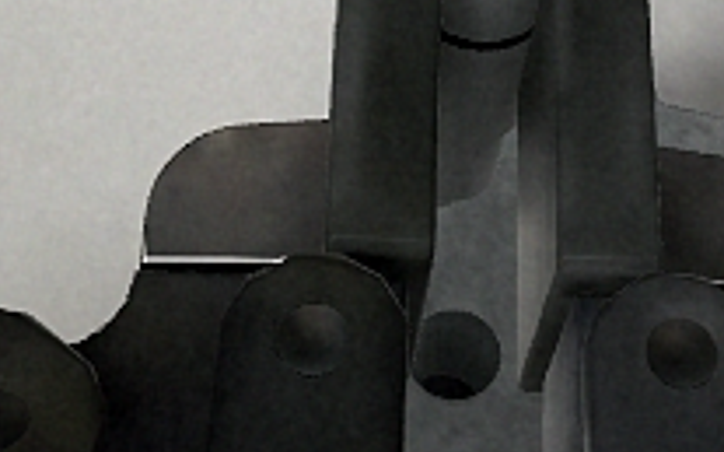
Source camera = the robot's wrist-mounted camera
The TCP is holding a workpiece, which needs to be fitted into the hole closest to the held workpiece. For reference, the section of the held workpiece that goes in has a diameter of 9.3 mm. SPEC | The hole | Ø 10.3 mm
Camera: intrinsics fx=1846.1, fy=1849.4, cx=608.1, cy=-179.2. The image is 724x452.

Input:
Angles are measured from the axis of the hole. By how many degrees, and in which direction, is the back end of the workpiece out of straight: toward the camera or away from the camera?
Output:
2.1°, away from the camera
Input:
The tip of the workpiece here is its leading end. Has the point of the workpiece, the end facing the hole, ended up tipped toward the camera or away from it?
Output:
Toward the camera
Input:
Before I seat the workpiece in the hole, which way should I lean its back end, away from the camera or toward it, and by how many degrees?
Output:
Toward the camera, by 2.1 degrees.
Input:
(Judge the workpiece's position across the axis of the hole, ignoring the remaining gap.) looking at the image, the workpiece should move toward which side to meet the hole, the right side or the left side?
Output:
the right side
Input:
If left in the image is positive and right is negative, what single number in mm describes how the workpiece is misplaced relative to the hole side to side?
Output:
+4.3 mm
